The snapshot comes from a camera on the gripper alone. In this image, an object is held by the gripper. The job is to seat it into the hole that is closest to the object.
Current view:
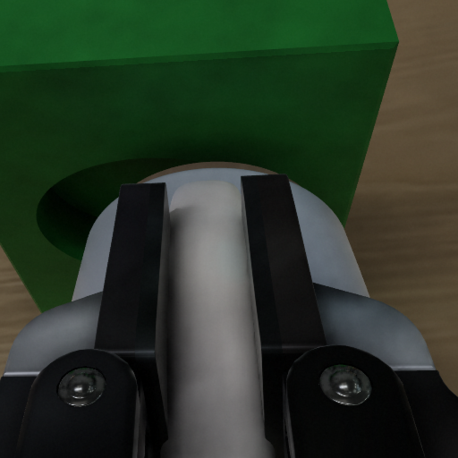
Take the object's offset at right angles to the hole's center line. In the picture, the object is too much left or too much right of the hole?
Too much right

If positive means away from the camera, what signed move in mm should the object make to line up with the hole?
+14 mm

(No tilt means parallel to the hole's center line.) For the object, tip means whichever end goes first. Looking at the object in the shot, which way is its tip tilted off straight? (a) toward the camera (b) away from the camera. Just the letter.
b
